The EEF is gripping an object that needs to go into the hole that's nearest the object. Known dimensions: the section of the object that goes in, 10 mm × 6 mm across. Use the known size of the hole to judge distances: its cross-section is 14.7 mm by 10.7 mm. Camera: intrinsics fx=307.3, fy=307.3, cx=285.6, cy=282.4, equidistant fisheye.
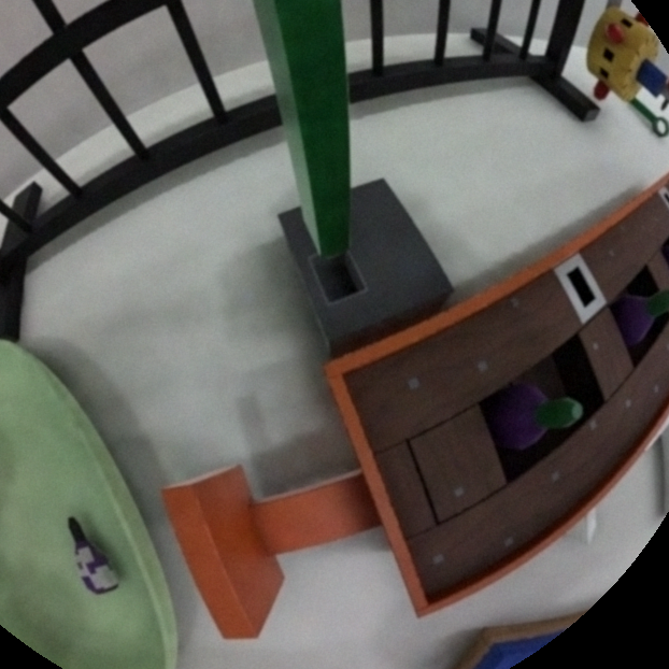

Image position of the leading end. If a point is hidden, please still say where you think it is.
(327, 246)
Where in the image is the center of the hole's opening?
(337, 273)
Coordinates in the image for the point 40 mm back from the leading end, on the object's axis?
(303, 61)
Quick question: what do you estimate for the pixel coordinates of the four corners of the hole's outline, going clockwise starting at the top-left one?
(309, 258), (344, 245), (365, 289), (328, 303)
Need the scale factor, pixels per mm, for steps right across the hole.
3.6
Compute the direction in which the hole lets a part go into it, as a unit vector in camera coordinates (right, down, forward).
[0.18, 0.41, 0.90]
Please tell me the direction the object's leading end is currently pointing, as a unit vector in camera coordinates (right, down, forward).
[0.17, 0.42, 0.89]
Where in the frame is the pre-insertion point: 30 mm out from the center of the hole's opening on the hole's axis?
(331, 204)
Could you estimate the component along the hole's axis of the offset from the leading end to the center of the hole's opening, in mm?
20.9 mm
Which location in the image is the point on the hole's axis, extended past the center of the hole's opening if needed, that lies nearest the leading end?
(334, 230)
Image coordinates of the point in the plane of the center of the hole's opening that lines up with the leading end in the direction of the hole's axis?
(332, 286)
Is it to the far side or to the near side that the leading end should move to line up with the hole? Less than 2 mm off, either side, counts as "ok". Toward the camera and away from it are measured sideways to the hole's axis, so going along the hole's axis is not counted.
Far side
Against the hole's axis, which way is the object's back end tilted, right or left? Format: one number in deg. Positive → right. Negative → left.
0
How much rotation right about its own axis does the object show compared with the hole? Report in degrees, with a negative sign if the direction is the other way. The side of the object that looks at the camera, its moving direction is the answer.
0
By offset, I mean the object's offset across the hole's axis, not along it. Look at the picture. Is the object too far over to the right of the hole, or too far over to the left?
left
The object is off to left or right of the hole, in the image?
Left
